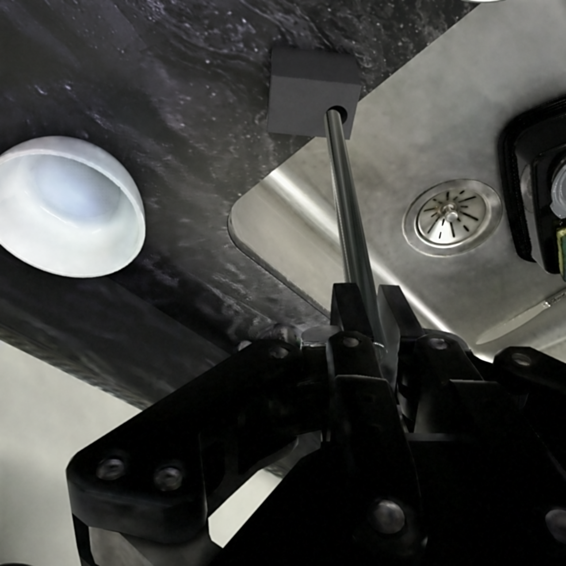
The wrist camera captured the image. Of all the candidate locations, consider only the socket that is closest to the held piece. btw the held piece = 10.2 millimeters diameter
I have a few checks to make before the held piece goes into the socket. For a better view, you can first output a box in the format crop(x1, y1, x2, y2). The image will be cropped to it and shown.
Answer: crop(280, 70, 380, 170)
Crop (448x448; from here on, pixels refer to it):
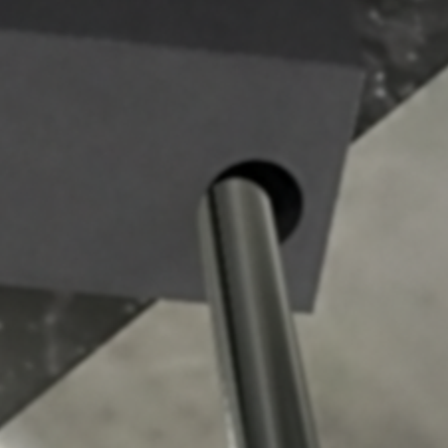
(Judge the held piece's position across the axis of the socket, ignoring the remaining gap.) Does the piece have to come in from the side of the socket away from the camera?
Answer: No
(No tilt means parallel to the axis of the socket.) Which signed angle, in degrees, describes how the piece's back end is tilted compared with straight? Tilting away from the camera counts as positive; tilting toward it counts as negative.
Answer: -8.2°
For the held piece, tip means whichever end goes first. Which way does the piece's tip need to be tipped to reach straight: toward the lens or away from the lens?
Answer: Toward the lens, by 8.2°.
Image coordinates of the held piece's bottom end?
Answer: (234, 215)
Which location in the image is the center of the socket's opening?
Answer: (252, 207)
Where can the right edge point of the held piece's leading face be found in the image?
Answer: (270, 208)
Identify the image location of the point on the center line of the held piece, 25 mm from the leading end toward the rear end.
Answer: (244, 280)
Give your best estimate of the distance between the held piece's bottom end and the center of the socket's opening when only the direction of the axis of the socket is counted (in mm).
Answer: 6.4
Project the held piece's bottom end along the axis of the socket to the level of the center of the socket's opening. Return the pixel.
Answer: (231, 194)
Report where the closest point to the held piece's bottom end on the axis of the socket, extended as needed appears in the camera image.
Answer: (255, 229)
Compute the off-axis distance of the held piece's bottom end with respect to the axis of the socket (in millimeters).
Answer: 3.8
